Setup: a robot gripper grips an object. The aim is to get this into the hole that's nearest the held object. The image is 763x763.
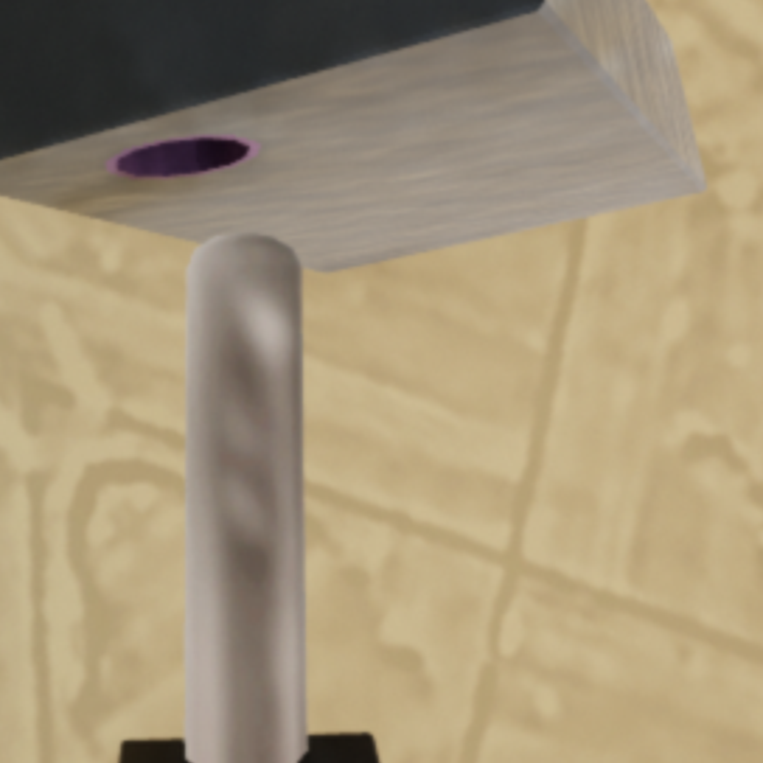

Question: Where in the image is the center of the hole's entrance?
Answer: (183, 158)
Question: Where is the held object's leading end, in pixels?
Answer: (242, 232)
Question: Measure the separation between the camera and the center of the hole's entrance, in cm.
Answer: 14.0 cm
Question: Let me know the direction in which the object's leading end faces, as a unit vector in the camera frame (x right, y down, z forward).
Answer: [-0.02, -0.98, 0.19]
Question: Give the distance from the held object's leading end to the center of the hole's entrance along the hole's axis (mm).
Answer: 8
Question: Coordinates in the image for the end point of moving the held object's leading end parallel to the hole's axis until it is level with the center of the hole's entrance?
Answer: (232, 156)
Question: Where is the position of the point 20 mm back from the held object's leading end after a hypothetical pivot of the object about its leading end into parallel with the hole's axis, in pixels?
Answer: (269, 426)
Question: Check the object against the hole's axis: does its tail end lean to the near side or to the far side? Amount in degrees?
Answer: 7° to the far side
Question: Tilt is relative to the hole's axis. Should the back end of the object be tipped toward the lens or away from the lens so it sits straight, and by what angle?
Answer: Toward the lens, 7°
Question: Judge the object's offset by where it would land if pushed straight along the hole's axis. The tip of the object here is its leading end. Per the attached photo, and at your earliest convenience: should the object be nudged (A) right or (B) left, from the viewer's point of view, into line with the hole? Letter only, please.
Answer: B
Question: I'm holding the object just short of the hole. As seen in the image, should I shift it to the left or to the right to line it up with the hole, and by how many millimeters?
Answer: To the left, 5 mm
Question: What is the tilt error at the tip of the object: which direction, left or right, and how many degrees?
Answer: Right, 7°
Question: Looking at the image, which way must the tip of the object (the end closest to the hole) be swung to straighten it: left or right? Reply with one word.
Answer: left
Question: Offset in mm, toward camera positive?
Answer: -2 mm
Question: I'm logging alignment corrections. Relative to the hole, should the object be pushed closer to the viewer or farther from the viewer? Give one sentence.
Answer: It should be pushed closer to the viewer.
